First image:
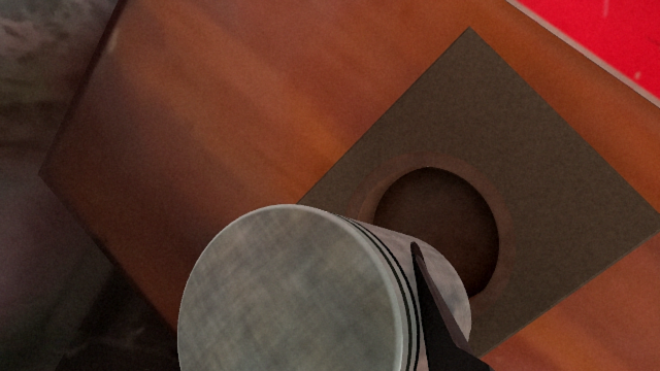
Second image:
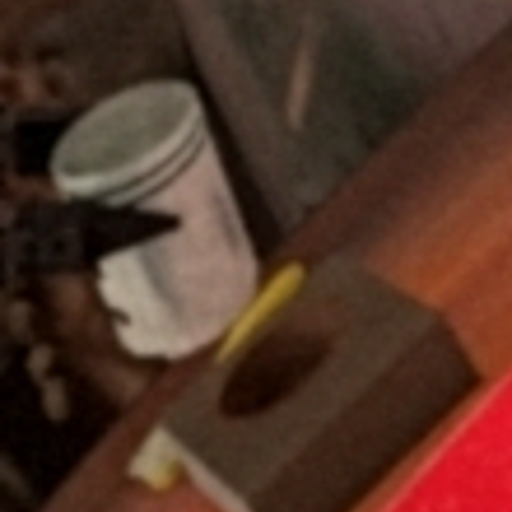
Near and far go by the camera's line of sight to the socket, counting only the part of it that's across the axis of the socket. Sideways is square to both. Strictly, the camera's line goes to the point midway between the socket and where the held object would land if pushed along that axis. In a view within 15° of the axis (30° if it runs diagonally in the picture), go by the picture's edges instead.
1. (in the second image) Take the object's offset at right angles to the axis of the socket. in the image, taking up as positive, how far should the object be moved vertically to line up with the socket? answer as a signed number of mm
+16.5 mm
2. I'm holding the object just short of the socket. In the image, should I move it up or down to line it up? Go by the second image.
up
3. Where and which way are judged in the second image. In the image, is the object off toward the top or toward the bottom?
Bottom
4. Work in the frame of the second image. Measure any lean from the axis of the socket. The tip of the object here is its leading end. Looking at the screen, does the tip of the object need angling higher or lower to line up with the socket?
Higher
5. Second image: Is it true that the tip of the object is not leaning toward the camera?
Yes
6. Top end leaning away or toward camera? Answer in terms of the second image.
toward
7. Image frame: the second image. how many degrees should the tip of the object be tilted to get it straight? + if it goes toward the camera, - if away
+8°
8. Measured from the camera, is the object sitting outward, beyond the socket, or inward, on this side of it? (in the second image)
Outward
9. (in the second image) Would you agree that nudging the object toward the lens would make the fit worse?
No
